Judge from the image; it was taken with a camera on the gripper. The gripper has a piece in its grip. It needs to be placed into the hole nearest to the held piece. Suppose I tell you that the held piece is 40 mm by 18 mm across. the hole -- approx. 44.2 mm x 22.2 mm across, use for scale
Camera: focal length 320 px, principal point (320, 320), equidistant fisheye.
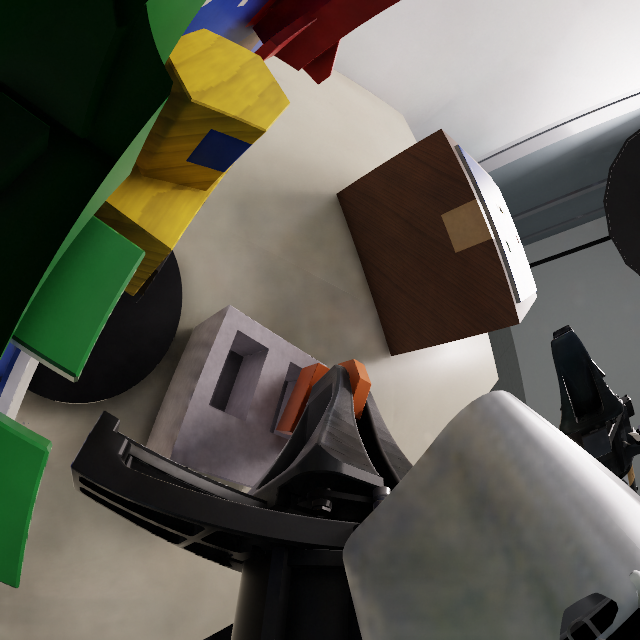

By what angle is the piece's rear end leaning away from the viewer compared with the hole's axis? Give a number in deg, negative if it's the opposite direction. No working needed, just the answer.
-15

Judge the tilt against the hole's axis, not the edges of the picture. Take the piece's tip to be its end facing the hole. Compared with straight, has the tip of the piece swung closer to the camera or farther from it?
farther

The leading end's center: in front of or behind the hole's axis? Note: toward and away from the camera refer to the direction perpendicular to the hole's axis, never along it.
behind

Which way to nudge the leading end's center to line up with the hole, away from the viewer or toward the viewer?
toward

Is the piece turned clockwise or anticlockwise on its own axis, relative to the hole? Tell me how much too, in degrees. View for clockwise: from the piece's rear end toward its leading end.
clockwise, 5 degrees

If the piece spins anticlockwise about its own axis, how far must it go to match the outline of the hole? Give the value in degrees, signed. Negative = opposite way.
5
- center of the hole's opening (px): (294, 402)
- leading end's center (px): (302, 404)
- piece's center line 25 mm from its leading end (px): (322, 402)
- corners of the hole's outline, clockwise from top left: (290, 361), (316, 376), (299, 443), (269, 431)
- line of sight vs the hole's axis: 38 degrees
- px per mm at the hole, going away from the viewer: 1.3
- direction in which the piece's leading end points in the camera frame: [-0.46, 0.28, 0.85]
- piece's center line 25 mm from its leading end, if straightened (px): (332, 402)
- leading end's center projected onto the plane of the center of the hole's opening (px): (297, 405)
